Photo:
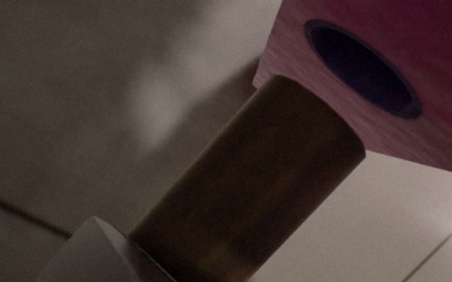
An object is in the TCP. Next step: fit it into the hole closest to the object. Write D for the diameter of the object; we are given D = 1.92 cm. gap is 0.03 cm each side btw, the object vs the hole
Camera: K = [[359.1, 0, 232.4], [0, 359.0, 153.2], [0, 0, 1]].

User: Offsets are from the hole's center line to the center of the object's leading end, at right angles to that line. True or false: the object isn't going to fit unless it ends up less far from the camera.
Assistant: False
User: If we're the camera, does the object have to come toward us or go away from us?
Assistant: away from us
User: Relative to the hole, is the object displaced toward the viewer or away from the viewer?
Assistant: Toward the viewer
